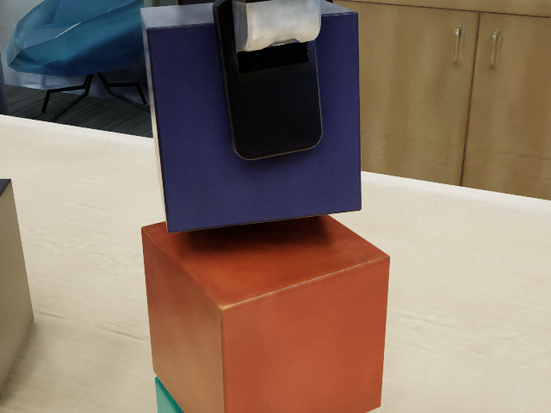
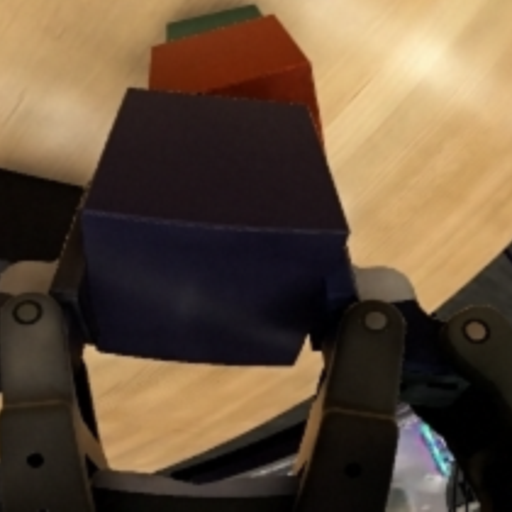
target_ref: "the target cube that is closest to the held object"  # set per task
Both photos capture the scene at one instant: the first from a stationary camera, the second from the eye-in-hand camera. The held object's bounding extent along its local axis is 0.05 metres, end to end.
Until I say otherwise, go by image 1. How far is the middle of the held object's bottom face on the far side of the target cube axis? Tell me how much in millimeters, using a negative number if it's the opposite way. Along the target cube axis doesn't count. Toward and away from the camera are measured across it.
12
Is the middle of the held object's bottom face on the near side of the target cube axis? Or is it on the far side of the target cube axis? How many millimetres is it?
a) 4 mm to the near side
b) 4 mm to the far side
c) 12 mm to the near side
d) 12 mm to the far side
d
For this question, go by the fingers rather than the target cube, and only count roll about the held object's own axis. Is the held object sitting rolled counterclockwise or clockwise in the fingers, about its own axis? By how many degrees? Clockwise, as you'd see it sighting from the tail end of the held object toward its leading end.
5.8 deg clockwise
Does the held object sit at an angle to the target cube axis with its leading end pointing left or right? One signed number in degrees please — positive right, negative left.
2.9
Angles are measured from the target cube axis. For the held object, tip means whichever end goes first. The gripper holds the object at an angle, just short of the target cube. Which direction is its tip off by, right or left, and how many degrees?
Right, 2.9 degrees
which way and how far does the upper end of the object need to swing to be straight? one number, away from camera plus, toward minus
-5.7°
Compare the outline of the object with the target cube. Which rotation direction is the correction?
Counterclockwise
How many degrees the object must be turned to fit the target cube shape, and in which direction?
19.7° counterclockwise
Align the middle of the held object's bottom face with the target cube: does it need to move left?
no
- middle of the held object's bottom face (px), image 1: [251, 192]
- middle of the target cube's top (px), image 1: [261, 240]
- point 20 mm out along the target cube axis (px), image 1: [260, 172]
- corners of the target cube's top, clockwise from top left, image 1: [138, 225], [291, 188], [393, 255], [220, 309]
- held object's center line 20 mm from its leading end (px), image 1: [246, 123]
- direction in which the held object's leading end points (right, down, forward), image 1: [0.05, 0.94, 0.34]
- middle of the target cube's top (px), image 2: [246, 153]
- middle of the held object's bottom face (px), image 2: [209, 170]
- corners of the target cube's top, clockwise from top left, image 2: [144, 105], [312, 60], [332, 191], [190, 229]
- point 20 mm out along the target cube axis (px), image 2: [257, 192]
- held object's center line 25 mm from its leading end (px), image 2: [207, 228]
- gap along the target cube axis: 9 mm
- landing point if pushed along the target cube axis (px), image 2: [206, 154]
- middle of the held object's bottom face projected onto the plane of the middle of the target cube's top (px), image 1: [251, 220]
